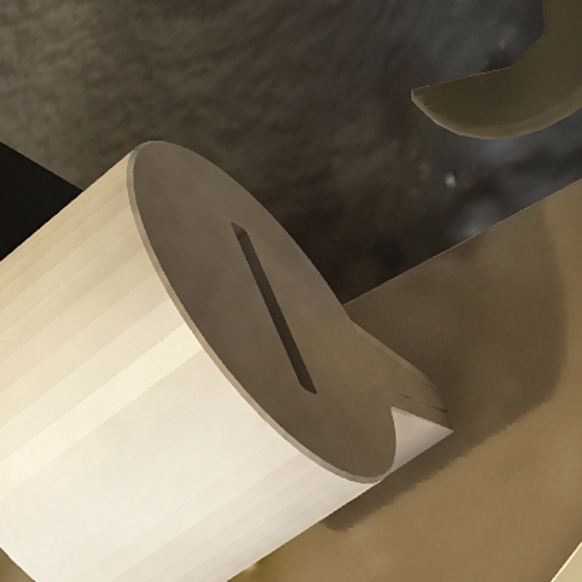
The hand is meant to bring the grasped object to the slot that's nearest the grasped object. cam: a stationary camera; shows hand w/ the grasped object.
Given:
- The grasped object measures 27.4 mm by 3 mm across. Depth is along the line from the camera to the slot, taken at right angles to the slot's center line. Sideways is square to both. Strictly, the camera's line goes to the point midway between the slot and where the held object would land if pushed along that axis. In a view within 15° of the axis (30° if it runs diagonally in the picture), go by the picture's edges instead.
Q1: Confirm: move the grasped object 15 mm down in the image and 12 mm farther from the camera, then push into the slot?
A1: Not yet. Tilt the grasped object's rear end 23.5 deg up in the image and 14.4 deg farther from the camera, pivoting on its leading end. Then make that move, and guide it straight in.

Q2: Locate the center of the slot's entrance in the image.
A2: (272, 305)

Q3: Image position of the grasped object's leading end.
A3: (416, 40)

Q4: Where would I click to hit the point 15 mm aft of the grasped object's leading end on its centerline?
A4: (547, 7)

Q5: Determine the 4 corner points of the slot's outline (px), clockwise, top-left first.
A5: (229, 219), (246, 230), (318, 396), (301, 387)

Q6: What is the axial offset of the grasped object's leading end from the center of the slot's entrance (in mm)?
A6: 36 mm

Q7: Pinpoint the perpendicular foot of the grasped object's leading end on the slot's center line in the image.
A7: (502, 134)

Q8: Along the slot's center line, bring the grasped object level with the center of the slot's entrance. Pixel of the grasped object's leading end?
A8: (176, 232)
